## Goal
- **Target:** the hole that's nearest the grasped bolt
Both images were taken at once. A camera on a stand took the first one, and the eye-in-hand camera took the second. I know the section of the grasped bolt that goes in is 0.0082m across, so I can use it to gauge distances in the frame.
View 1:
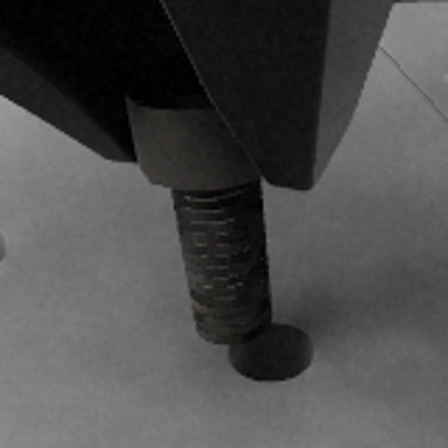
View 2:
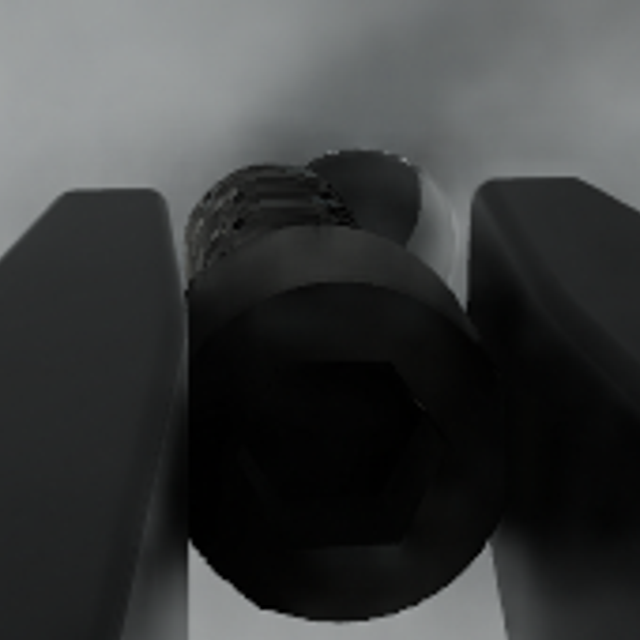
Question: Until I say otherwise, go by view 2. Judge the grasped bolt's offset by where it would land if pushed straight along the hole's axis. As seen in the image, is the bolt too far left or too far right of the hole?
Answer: Too far left
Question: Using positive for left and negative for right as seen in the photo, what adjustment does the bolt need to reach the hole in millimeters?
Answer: -5 mm
